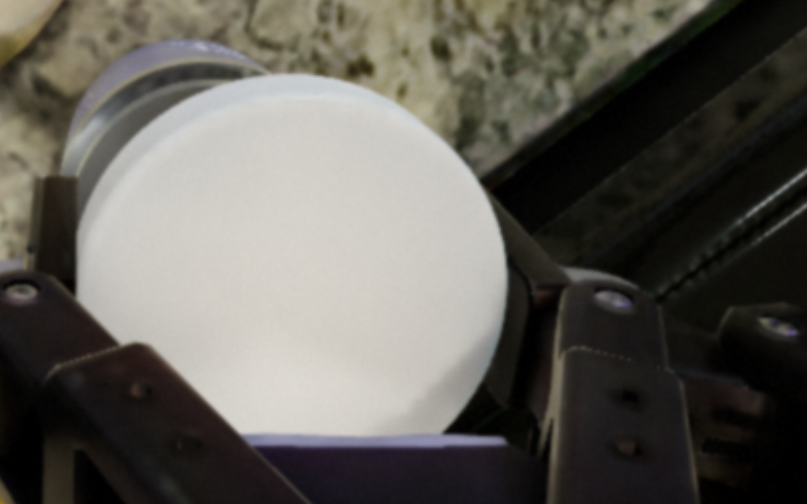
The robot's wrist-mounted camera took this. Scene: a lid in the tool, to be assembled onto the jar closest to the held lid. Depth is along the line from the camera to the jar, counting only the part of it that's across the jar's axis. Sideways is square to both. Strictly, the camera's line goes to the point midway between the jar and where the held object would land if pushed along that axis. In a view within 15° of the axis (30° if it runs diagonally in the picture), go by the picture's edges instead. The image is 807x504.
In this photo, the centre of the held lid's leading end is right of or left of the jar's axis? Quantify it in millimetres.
right, 6.0 mm

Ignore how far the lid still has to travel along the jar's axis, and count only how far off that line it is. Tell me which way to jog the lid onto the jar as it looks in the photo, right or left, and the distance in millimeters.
Left, 6.0 millimeters

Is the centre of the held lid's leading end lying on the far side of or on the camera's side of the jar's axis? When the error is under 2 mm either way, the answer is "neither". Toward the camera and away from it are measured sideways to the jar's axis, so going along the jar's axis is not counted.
neither

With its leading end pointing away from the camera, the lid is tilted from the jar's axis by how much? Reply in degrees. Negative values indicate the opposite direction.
-5

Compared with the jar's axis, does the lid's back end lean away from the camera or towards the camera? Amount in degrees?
away, 5°
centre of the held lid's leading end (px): x=278, y=279
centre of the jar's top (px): x=214, y=233
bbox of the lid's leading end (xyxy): [71, 73, 480, 462]
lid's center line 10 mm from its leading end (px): x=293, y=306
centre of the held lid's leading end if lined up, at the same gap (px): x=244, y=297
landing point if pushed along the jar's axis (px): x=241, y=219
